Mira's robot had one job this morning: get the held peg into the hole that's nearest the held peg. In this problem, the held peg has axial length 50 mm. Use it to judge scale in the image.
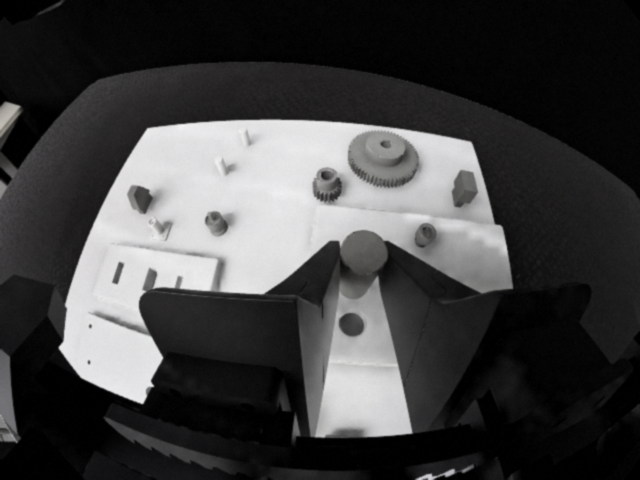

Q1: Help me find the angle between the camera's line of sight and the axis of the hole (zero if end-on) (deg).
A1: 10°
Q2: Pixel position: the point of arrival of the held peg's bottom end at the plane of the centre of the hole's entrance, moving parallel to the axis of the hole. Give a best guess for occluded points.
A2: (348, 297)
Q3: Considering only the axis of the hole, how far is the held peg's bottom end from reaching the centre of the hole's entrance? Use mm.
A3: Unclear from nearly end-on: about 24 to 41 mm. A look from the side would help.
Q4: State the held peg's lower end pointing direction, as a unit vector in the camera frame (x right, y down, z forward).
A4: [0.04, 0.37, 0.93]
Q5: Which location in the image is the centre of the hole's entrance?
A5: (353, 322)
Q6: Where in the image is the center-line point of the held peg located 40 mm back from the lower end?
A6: (361, 260)
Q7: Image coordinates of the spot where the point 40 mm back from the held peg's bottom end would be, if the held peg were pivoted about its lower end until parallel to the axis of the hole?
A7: (363, 252)
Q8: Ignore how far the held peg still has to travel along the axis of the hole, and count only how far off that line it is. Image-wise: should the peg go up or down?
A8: Down
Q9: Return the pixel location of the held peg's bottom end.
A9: (353, 283)
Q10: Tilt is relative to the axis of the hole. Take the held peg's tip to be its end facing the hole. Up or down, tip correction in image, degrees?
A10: Down 5°
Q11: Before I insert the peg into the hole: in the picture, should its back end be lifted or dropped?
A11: Lifted
